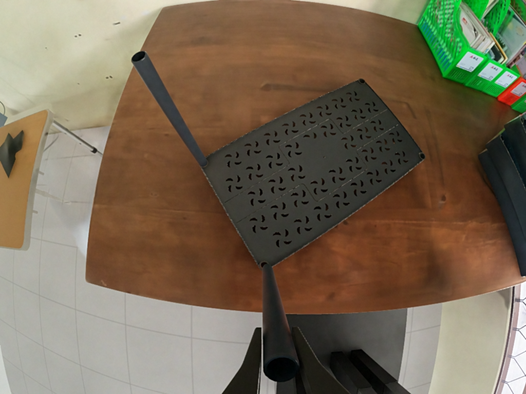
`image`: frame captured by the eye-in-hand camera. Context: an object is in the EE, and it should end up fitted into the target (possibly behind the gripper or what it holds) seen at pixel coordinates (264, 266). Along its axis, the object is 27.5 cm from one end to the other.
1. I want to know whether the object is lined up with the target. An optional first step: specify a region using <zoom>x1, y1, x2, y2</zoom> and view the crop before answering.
<zoom>220, 220, 320, 320</zoom>
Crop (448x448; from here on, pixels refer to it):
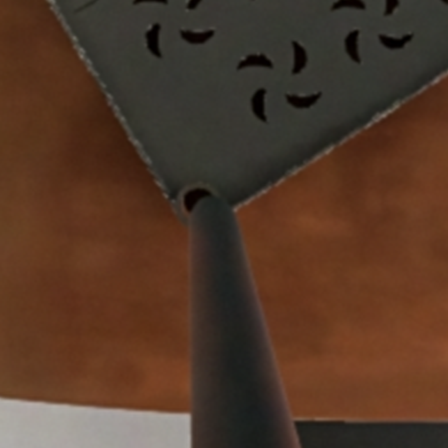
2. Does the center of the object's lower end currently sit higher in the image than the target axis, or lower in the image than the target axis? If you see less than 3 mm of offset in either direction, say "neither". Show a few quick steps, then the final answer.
Leading end at (211, 213), target at (198, 205)
Gap along the axis ≈ 14.6 mm
Pushed straight in, it lands at (211, 212)
Its miss has a component of 6.1 px toward the bottom of the picture
Scale that way ≈ 2.81 px/mm
Offset = 6.1 / 2.81 = 2.2 mm
Final answer: neither
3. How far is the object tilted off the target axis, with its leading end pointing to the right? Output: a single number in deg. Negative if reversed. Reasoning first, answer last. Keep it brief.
Leading end at (211, 213)
50 mm back along its center line: (215, 241)
If it were straight, that would be at (212, 221)
The difference has a component of 3.2 px to the right
At about 3.42 px/mm, that's 3.2 / 3.42 = 0.9 mm
Its tail end leans asin(0.9 / 50) = 1° that way, so its leading end points to the left
Final answer: -1
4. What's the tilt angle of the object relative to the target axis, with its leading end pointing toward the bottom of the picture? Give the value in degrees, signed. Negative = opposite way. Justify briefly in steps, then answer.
Leading end at (211, 213)
50 mm back along its center line: (215, 241)
If it were straight, that would be at (212, 221)
The difference has a component of 20.7 px toward the bottom of the picture
At about 3.36 px/mm, that's 20.7 / 3.36 = 6.2 mm
Its tail end leans asin(6.2 / 50) = 7° that way, so its leading end points toward the top of the picture
Final answer: -7
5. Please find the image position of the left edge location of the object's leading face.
(192, 213)
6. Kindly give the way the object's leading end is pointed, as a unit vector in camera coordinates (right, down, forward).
[-0.01, 0.12, 0.99]
